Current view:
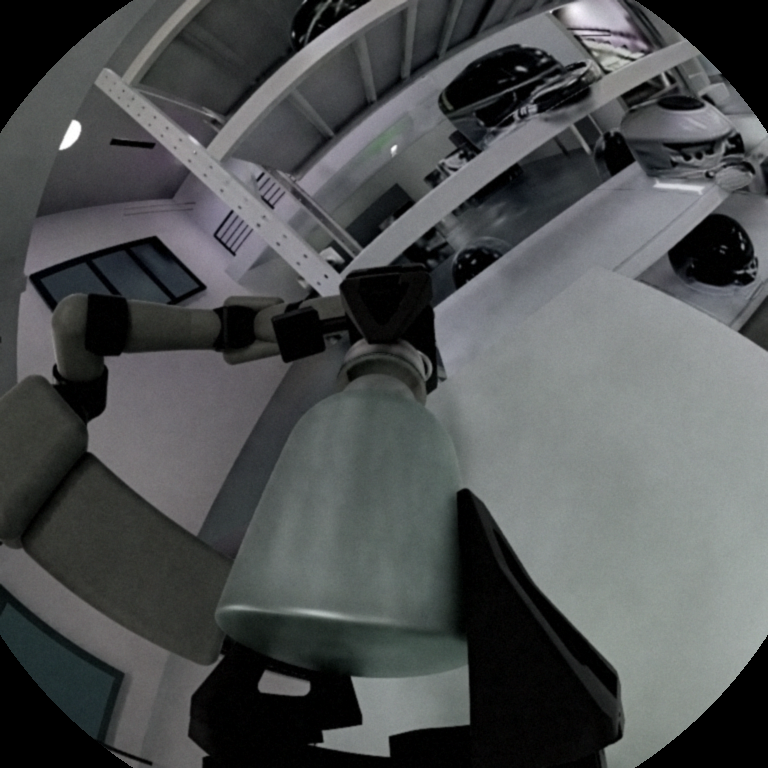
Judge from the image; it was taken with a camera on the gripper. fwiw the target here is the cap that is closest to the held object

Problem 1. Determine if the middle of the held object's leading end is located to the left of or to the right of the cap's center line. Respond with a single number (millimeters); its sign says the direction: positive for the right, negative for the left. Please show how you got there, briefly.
Leading end at x=377, y=408, cap at x=379, y=396
Gap along the axis ≈ 7.3 mm
Pushed straight in, it lands at x=378, y=401
Its miss has a component of 0.5 px to the left
Scale that way ≈ 1.81 px/mm
Offset = 0.5 / 1.81 = 0.3 mm
=> -0.3
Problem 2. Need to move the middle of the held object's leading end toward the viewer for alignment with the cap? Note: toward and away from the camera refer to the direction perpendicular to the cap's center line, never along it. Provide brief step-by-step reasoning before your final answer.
Leading end at x=377, y=408, cap at x=379, y=396
Gap along the axis ≈ 7.3 mm
Pushed straight in, it lands at x=378, y=401
Its miss has a component of 5.0 px away from the viewer
Scale that way ≈ 1.49 px/mm
Offset = 5.0 / 1.49 = 3.4 mm
=> yes
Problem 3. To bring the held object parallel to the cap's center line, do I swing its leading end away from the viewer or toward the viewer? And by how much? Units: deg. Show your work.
Leading end at x=377, y=408
50 mm back along its center line: x=369, y=474
If it were straight, that would be at x=368, y=479
The difference has a component of 4.8 px toward the viewer
At about 1.57 px/mm, that's 4.8 / 1.57 = 3.1 mm
Its tail end leans asin(3.1 / 50) = 4° that way, so its leading end points away from the viewer
=> toward, 4°
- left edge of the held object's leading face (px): x=339, y=403
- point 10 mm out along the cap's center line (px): x=378, y=406
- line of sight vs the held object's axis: 33°
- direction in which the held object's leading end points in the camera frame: [0.05, -0.47, 0.88]
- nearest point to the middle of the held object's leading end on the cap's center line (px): x=378, y=403
